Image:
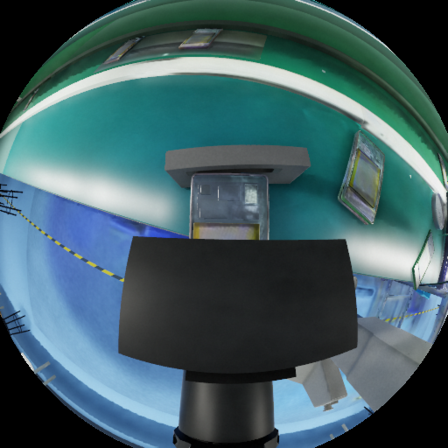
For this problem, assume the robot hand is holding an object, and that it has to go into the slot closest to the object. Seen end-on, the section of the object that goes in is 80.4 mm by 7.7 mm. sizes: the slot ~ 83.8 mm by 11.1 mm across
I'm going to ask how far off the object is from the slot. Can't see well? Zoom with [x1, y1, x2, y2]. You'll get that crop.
[150, 110, 310, 270]
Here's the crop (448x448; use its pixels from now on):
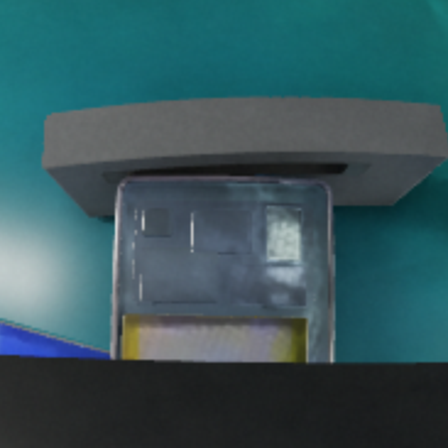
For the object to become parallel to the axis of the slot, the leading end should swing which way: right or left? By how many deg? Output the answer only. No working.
left, 4°
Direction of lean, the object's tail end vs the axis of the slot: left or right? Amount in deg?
left, 4°
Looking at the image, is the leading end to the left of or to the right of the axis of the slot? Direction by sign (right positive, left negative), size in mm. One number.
-5
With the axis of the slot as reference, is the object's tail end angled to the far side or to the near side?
far side
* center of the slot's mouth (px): (238, 170)
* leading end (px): (225, 178)
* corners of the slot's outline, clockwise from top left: (125, 171), (349, 163), (342, 174), (130, 182)
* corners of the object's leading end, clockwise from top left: (123, 174), (328, 179), (323, 185), (126, 181)
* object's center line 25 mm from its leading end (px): (224, 242)
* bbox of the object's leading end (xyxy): [123, 174, 328, 185]
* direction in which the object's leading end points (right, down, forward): [0.02, -1.00, 0.03]
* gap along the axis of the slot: 3 mm
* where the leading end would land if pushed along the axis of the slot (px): (225, 171)
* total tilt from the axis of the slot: 5°
